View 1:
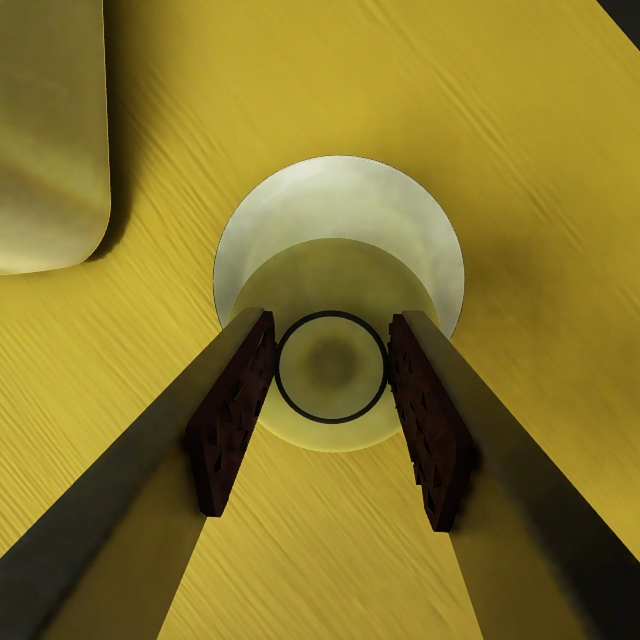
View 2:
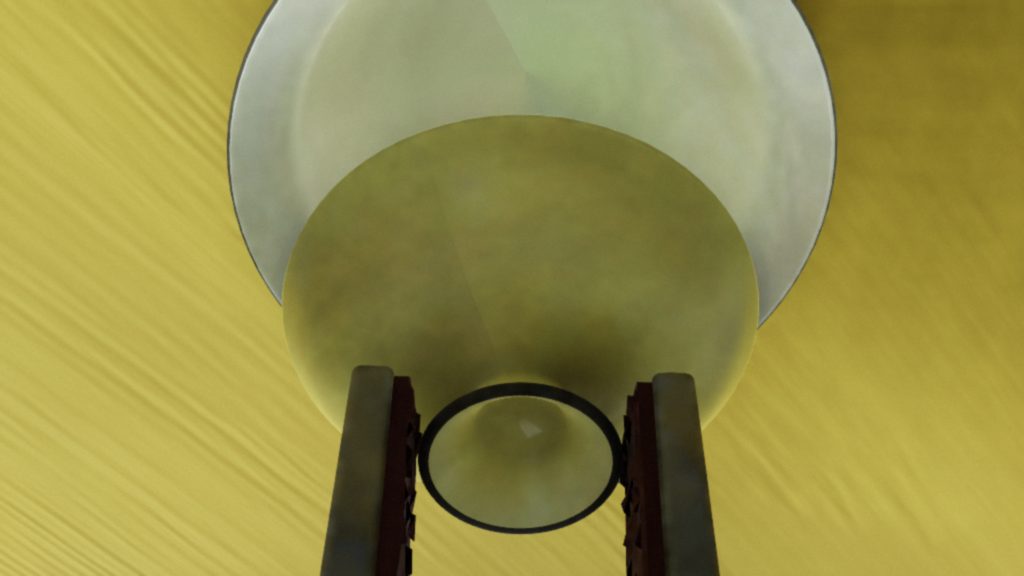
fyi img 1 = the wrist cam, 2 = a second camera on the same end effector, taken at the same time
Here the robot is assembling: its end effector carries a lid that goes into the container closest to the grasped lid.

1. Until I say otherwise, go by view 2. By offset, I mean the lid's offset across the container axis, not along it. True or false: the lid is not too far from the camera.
False
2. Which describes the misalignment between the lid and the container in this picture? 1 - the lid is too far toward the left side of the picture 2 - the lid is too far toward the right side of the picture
1
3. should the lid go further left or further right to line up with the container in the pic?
further right
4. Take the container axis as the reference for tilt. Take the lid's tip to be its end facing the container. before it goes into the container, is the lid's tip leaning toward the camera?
yes
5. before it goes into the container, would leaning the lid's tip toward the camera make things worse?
yes
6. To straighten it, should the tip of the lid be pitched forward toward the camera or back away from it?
The tip should be pitched back away from the camera.
